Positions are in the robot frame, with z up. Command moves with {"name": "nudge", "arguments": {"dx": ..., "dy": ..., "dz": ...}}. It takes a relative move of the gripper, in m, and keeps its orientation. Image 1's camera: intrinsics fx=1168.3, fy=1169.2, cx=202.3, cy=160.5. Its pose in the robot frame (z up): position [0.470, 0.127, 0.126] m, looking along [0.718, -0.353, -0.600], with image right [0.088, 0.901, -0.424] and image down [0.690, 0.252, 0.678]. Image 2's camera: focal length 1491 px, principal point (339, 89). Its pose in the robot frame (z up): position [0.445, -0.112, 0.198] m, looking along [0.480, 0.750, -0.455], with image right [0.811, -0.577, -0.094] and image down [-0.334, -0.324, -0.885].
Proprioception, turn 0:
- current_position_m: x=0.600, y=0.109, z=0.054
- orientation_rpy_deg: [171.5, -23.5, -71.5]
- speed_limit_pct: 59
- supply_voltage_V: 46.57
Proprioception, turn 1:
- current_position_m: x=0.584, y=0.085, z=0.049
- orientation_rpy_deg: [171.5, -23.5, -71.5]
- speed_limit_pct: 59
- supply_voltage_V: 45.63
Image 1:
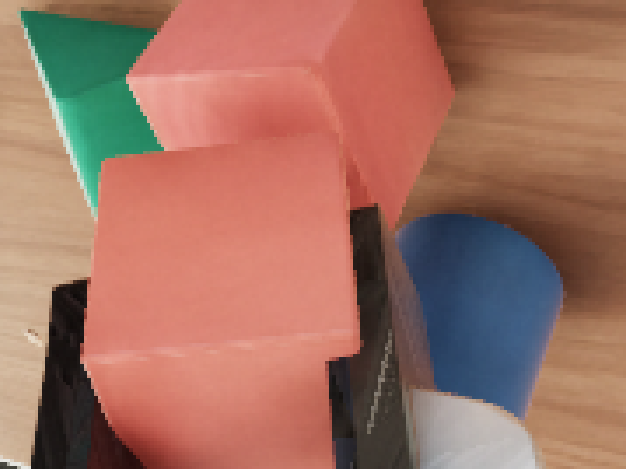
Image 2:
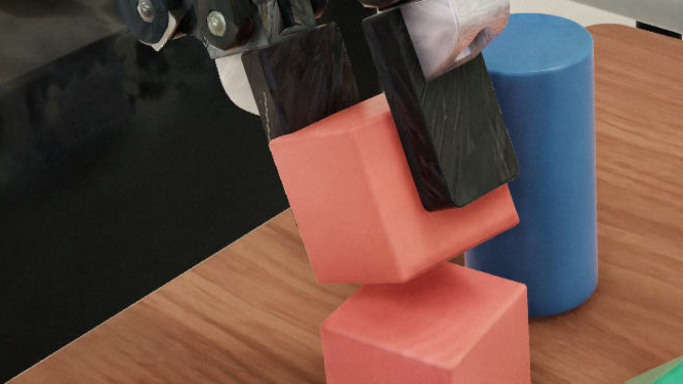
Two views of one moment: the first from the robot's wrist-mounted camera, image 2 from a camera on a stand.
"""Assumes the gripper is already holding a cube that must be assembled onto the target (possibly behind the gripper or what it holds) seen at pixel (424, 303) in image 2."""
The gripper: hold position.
{"name": "nudge", "arguments": {"dx": 0.000, "dy": 0.000, "dz": 0.000}}
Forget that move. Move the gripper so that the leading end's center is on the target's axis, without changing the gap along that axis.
{"name": "nudge", "arguments": {"dx": -0.001, "dy": -0.002, "dz": 0.000}}
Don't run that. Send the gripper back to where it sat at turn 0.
{"name": "nudge", "arguments": {"dx": 0.016, "dy": 0.024, "dz": 0.005}}
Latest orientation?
[171.5, -23.5, -71.5]
